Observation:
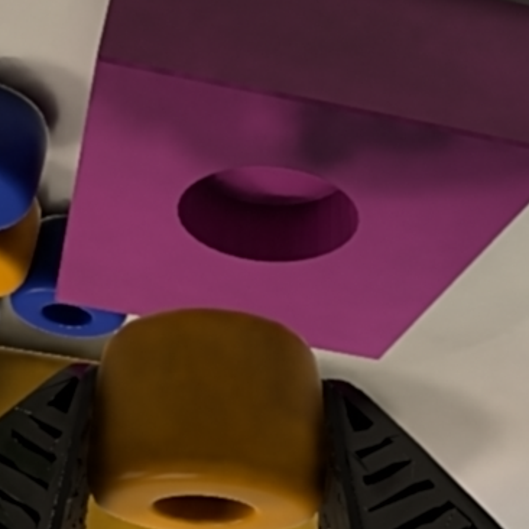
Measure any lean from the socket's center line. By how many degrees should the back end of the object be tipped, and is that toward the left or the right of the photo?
3°, toward the left.
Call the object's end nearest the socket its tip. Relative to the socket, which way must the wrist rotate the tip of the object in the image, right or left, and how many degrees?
Right, 3 degrees
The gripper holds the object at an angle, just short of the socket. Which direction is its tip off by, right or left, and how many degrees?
Left, 3 degrees
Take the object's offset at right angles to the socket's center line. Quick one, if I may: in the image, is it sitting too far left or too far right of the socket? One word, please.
left
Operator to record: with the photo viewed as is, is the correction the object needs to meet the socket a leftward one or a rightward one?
Rightward
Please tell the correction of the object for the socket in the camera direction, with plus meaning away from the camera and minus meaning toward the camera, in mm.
+13.8 mm
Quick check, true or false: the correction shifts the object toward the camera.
False
